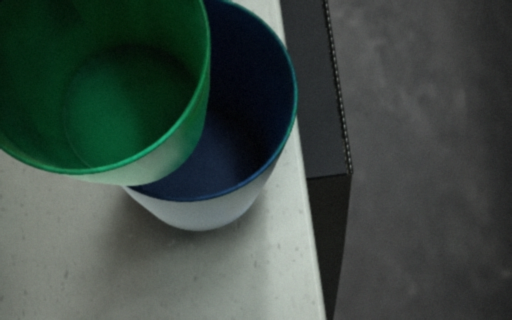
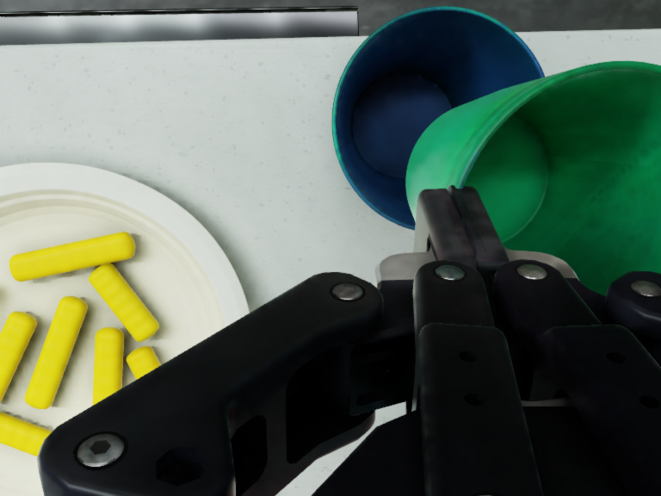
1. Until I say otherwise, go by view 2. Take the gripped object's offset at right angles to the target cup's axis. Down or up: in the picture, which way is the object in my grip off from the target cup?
down
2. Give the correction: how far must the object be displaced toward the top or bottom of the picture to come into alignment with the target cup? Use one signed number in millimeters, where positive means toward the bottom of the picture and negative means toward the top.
-19 mm
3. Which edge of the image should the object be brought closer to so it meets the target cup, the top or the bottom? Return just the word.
top
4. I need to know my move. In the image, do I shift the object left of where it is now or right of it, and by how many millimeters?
Left of it, 9 mm
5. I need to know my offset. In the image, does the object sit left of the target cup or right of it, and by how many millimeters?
Right of it, 9 mm
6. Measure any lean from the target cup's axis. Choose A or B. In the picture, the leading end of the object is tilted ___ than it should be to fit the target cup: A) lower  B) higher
B
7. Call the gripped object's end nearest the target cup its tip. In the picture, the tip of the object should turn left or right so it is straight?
right
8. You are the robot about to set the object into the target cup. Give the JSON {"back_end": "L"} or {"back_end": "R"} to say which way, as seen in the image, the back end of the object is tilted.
{"back_end": "R"}
